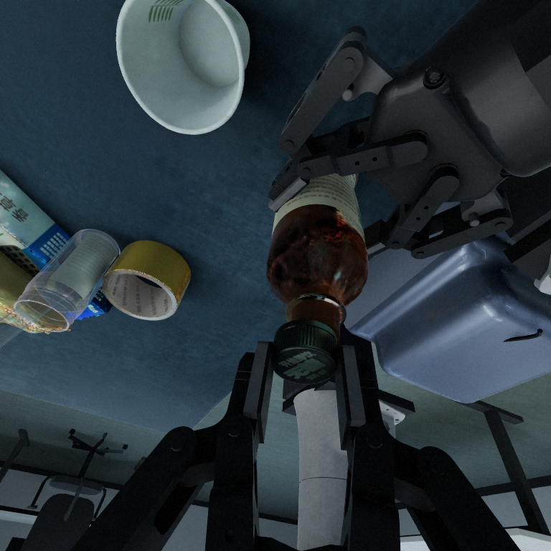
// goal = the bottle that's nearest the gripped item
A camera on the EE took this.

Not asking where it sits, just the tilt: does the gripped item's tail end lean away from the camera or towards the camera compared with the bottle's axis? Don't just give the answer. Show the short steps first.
Leading end at [305, 339]
10 mm back along its center line: [304, 356]
If it were straight, that would be at [304, 357]
The difference has a component of 0.8 px towards the camera
At about 1.14 px/mm, that's 0.8 / 1.14 = 0.7 mm
Its tail end leans asin(0.7 / 10) = 4° that way, so its leading end points away from the camera
Answer: Towards
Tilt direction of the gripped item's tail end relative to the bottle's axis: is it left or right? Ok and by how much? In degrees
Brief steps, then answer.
Leading end at [305, 339]
10 mm back along its center line: [304, 356]
If it were straight, that would be at [304, 357]
The difference has a component of 0.0 px right
At about 2.14 px/mm, that's 0.0 / 2.14 = 0.0 mm
Its tail end leans asin(0.0 / 10) = 0° that way
Answer: 0°
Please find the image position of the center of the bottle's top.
[314, 337]
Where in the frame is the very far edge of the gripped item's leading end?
[305, 358]
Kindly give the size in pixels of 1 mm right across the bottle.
2.0
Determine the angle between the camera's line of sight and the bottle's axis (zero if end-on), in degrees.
55°
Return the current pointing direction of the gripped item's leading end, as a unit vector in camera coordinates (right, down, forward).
[0.09, -0.64, 0.76]
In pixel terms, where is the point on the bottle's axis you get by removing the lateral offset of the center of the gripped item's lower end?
[314, 342]
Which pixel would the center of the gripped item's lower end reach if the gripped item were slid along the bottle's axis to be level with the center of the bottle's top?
[305, 334]
